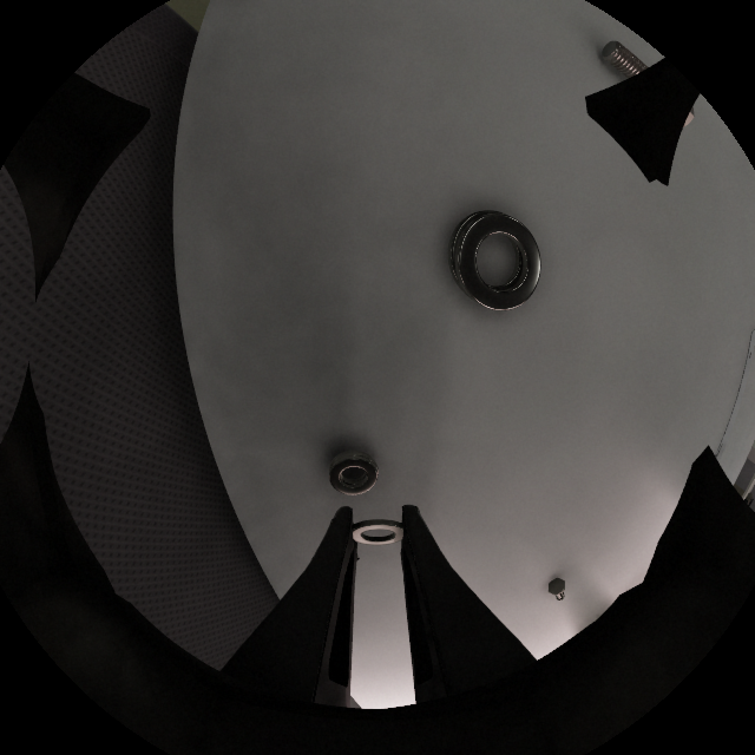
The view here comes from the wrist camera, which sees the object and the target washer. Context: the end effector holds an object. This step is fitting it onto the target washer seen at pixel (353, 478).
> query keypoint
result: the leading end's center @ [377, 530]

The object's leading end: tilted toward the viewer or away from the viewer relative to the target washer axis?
toward

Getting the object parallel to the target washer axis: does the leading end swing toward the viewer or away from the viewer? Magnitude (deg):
17° away

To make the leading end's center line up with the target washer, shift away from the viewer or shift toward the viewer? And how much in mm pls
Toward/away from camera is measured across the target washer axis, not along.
2.3 mm toward

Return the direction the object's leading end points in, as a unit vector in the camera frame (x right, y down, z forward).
[-0.02, -0.61, 0.79]

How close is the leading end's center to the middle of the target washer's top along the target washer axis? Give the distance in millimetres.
27.5 mm

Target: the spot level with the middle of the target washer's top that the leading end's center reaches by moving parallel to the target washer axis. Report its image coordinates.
[369, 480]

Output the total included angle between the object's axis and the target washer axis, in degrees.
19

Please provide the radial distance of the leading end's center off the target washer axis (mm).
6.5
